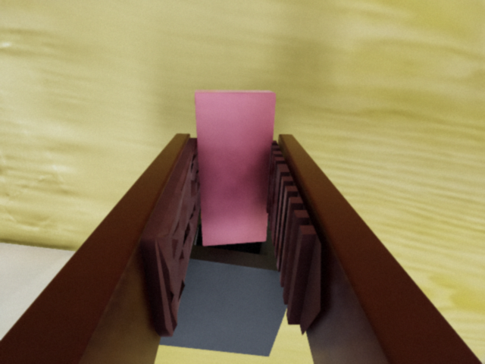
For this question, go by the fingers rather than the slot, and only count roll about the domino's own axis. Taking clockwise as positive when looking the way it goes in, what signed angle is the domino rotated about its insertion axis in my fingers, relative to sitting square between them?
-7°
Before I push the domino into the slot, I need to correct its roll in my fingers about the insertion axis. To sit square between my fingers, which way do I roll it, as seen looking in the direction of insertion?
Clockwise
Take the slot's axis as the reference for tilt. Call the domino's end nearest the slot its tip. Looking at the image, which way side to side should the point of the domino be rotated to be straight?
Left
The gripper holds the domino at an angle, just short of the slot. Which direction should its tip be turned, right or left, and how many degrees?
Left, 10 degrees
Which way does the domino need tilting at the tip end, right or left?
Left
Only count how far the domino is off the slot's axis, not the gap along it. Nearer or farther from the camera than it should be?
nearer
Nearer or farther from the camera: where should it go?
farther
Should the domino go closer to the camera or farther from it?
Farther
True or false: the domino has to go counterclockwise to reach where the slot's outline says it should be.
False.
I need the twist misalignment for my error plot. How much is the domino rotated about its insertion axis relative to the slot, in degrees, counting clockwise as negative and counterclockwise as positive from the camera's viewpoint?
8°
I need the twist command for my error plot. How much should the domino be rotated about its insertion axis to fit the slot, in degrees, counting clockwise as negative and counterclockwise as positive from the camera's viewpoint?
-8°
